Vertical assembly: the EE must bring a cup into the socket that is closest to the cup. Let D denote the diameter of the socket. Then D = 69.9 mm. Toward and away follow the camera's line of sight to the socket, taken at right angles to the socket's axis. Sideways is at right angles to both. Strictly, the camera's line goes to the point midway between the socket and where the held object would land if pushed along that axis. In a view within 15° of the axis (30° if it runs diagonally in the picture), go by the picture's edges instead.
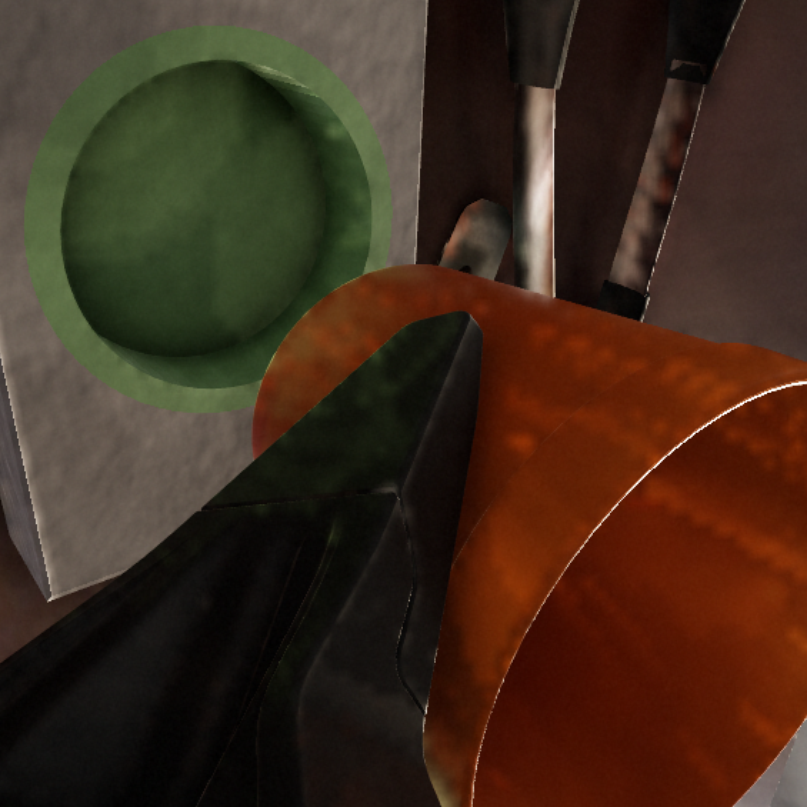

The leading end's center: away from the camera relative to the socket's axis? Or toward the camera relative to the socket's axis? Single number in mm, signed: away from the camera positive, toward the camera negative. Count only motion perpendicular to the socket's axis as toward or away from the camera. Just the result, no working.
25.4

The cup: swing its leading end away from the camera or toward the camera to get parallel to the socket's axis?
Toward

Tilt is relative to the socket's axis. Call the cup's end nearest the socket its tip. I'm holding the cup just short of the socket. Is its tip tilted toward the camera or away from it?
Away from the camera.

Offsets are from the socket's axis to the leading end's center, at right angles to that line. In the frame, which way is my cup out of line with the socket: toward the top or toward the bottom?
bottom

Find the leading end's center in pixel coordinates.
(395, 410)

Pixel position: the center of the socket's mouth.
(237, 237)

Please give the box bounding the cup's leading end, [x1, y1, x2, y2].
[250, 263, 515, 541]

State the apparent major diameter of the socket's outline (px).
330 px

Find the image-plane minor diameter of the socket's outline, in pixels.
308 px

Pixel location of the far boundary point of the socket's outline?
(347, 308)

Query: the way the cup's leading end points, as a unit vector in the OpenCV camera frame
[-0.56, -0.37, 0.74]

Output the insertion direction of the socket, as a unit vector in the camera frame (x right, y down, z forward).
[-0.66, -0.39, 0.64]

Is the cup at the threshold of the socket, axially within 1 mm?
No

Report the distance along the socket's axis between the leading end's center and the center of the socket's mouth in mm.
42.5 mm

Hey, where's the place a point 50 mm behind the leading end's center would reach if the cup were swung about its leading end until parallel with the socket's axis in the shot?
(576, 529)

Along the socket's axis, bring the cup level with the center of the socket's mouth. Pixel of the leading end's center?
(289, 341)
